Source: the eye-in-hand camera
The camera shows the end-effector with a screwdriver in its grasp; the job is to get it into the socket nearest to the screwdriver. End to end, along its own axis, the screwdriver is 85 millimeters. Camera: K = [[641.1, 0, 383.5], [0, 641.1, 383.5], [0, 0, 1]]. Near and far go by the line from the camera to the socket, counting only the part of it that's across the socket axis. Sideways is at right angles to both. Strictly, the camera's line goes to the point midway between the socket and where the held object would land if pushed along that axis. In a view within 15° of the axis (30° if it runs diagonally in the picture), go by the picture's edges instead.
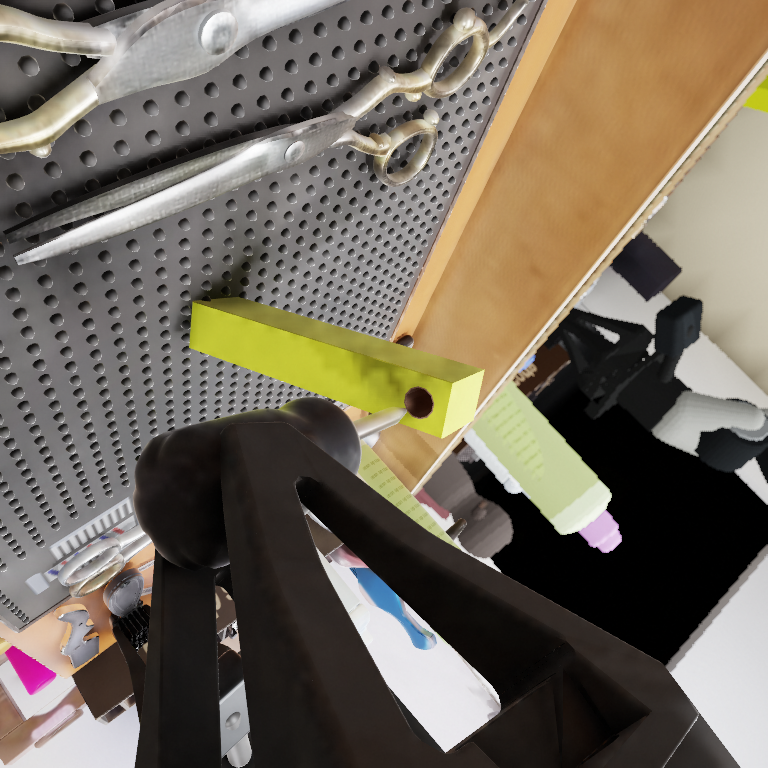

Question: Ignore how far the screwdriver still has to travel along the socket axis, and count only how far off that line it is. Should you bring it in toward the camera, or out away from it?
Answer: In toward the camera

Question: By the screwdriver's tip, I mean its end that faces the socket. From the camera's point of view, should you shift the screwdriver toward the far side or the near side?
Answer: The near side
